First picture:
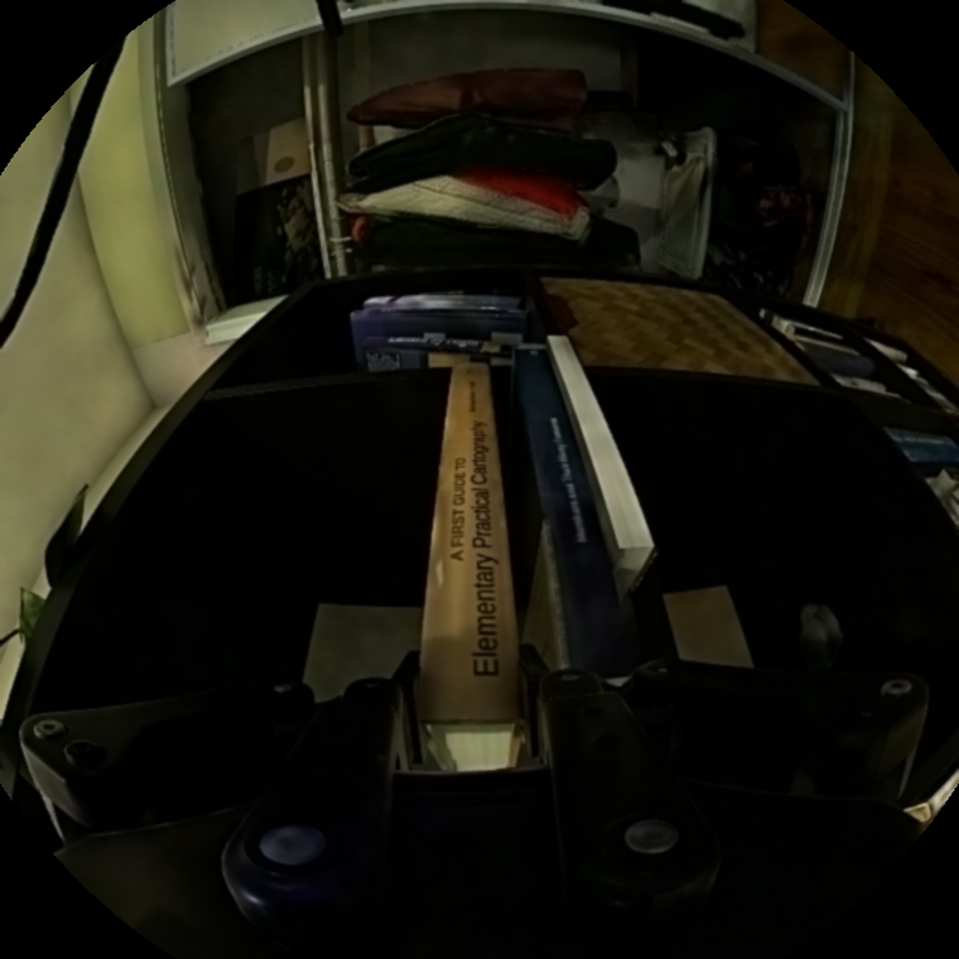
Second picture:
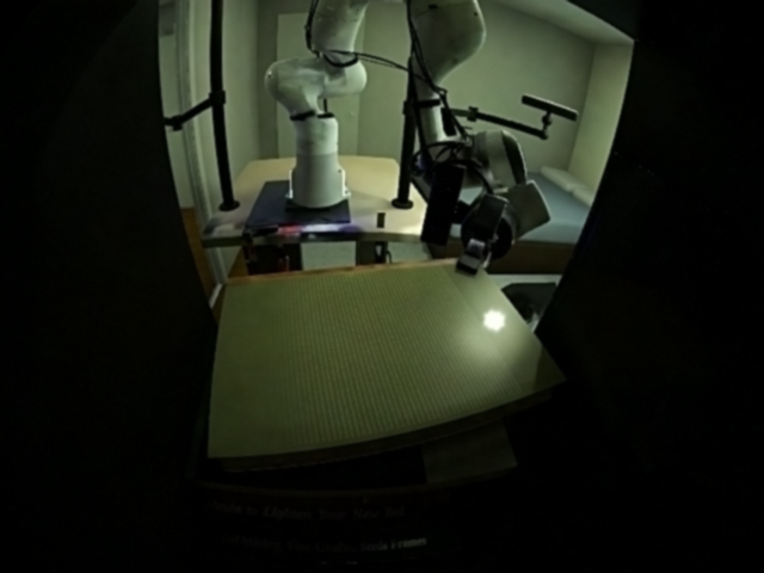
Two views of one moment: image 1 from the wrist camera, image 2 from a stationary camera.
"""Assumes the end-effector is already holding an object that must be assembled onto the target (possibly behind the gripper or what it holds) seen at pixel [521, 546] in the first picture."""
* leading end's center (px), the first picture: (499, 567)
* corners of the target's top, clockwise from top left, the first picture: (512, 343), (563, 683), (522, 744), (507, 503)
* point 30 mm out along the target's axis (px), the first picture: (476, 547)
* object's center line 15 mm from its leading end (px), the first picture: (473, 568)
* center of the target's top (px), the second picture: (347, 380)
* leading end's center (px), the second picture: (379, 351)
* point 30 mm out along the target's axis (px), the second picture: (346, 357)
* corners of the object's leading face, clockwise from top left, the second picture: (233, 299), (466, 276), (551, 398), (223, 471)
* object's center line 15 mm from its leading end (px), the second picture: (381, 339)
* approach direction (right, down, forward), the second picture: [-0.07, 0.78, 0.62]
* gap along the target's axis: 16.1 mm
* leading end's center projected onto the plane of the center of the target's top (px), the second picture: (378, 363)
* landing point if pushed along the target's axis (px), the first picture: (526, 566)

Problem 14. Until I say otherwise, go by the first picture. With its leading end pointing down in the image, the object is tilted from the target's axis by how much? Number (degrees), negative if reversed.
-1

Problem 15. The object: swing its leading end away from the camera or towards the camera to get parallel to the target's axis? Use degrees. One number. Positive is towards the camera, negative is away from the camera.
0

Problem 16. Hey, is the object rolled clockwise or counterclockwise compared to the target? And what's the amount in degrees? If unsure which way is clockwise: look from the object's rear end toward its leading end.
9° counterclockwise

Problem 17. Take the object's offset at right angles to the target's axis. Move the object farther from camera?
Yes

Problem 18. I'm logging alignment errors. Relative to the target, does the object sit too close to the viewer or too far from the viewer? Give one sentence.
It sits too close to the viewer.
